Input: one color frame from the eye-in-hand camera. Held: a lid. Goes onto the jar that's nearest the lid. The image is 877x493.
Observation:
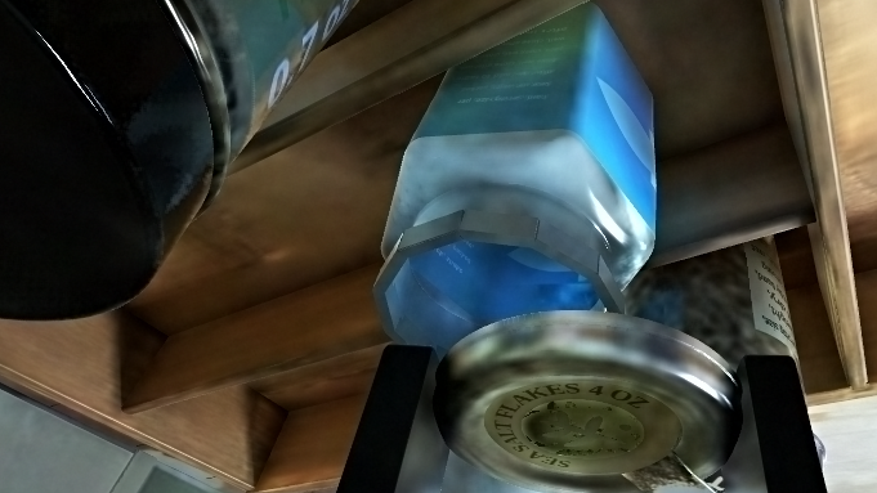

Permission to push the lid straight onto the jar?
Not yet. Shift the lid 1.62 cm left and 0.16 cm closer to the camera. Then push it straight on.
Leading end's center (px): [587, 406]
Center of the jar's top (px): [499, 325]
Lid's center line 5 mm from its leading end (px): [585, 434]
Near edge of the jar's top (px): [501, 231]
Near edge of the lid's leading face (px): [613, 310]

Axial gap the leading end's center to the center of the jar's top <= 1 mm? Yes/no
No
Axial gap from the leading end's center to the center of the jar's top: 1.31 cm
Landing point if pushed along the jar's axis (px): [591, 343]
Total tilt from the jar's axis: 1°
